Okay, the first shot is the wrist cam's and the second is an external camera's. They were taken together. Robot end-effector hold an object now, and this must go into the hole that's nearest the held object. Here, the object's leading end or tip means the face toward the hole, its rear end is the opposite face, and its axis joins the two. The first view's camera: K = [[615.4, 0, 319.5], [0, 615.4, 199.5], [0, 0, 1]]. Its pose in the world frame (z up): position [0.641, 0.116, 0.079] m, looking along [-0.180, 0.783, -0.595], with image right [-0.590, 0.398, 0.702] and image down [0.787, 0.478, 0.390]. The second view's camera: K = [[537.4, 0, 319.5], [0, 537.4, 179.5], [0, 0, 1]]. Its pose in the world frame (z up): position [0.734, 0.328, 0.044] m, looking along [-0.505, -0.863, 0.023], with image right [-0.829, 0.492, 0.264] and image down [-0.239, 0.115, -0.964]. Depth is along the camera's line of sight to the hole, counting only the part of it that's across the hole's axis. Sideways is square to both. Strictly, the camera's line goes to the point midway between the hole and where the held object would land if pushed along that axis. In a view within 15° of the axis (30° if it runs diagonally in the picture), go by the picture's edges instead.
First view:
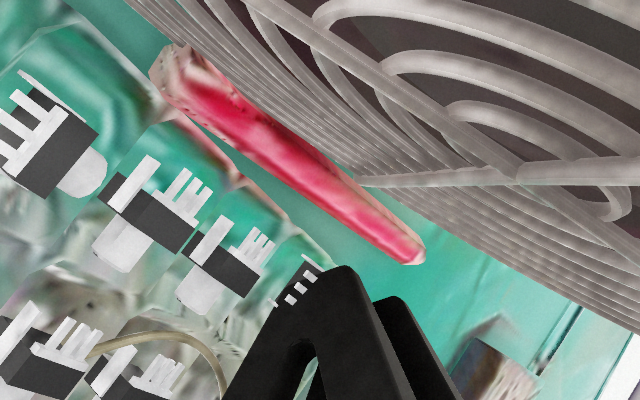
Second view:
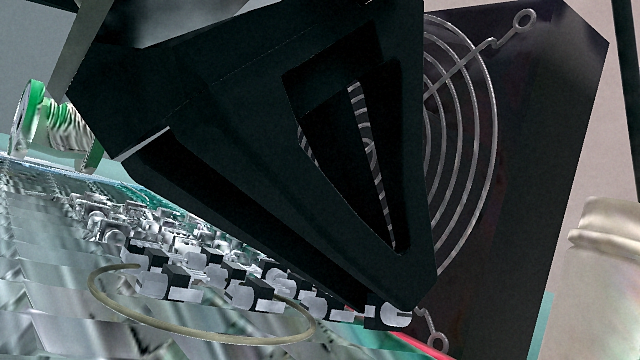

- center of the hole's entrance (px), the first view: [279, 295]
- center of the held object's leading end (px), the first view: [296, 285]
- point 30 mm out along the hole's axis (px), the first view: [400, 383]
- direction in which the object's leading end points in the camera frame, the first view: [-0.56, -0.29, 0.78]
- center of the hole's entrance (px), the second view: [371, 337]
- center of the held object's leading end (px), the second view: [382, 330]
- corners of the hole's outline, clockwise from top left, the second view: [318, 321], [384, 329], [424, 353], [355, 346]
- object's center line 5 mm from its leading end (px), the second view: [383, 311]
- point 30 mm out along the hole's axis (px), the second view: [400, 230]
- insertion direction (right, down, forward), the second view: [-0.26, 0.96, -0.02]
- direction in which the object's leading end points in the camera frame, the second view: [-0.10, 0.97, -0.22]
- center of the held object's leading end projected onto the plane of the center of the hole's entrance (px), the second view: [380, 338]
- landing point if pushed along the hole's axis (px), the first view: [289, 280]
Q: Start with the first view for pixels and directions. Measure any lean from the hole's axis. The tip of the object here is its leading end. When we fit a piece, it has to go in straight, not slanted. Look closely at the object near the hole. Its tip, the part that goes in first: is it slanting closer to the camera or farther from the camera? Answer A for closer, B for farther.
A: B
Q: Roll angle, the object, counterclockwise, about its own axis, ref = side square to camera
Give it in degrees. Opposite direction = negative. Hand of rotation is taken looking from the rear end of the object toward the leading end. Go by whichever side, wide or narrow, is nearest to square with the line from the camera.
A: 0
